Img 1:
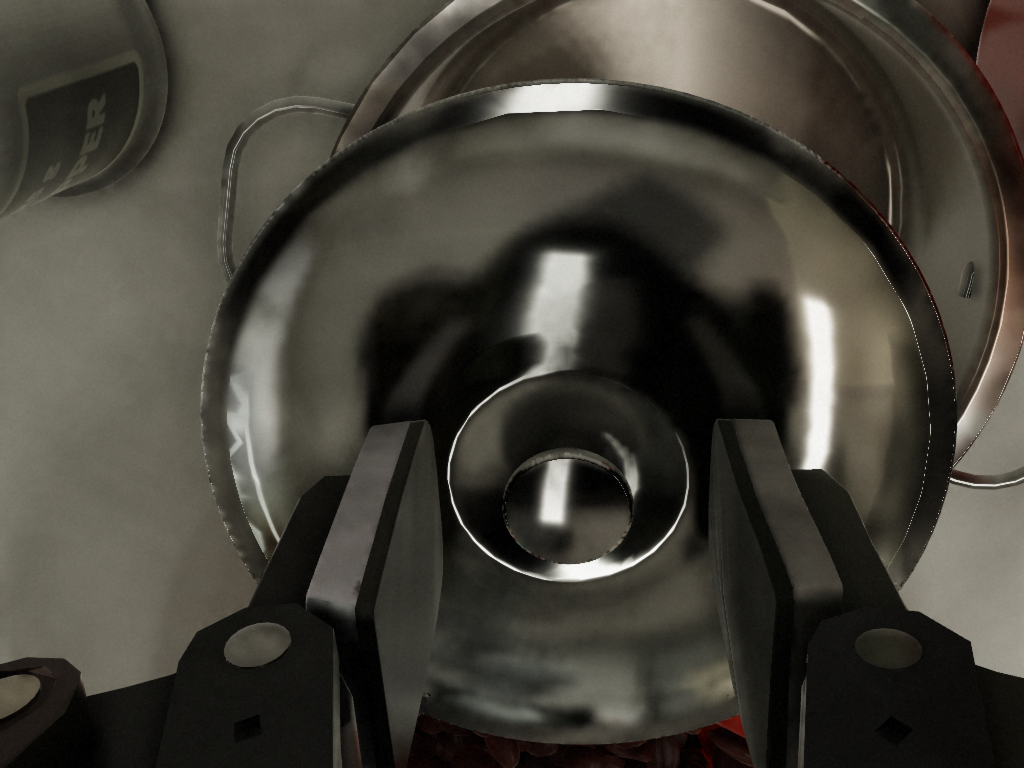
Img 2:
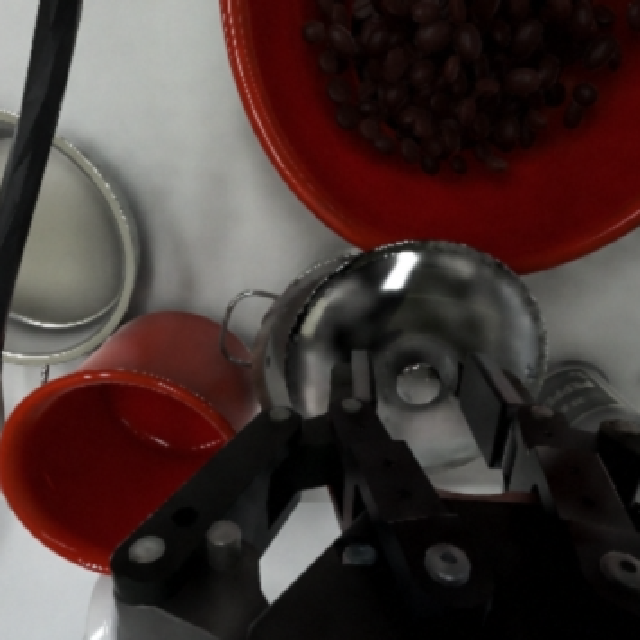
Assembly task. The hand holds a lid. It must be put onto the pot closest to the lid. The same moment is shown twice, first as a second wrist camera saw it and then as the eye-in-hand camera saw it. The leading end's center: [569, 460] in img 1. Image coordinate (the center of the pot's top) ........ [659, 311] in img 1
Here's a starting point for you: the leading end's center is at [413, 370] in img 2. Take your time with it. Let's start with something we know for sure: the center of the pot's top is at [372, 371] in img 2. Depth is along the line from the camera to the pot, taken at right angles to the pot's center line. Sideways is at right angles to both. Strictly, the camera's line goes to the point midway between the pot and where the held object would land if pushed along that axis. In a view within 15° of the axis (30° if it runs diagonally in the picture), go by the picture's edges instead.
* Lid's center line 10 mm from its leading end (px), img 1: [568, 503]
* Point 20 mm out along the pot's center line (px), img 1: [665, 373]
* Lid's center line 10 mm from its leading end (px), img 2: [418, 383]
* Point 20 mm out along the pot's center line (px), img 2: [377, 394]
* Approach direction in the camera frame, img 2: [0.01, -0.41, 0.91]
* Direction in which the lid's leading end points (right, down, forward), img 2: [0.03, -0.41, 0.91]
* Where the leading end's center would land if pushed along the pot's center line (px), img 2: [403, 347]
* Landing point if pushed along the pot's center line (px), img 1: [575, 384]
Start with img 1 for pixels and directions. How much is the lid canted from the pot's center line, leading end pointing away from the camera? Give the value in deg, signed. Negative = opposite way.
0
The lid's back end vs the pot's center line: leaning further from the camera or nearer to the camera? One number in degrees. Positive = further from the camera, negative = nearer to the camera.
0
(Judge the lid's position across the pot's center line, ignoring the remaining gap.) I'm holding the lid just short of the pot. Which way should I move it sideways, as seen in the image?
Right.
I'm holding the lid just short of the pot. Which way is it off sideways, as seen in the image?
Left.
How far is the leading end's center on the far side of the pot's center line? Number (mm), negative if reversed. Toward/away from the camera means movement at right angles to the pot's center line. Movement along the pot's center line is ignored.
+11.2
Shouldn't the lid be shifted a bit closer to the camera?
Yes
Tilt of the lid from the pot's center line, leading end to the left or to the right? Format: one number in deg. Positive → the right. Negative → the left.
-1
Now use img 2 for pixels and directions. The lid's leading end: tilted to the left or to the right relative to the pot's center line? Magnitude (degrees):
Right, 2°
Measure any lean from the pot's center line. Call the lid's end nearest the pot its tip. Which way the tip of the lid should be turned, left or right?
It should be turned to the left.
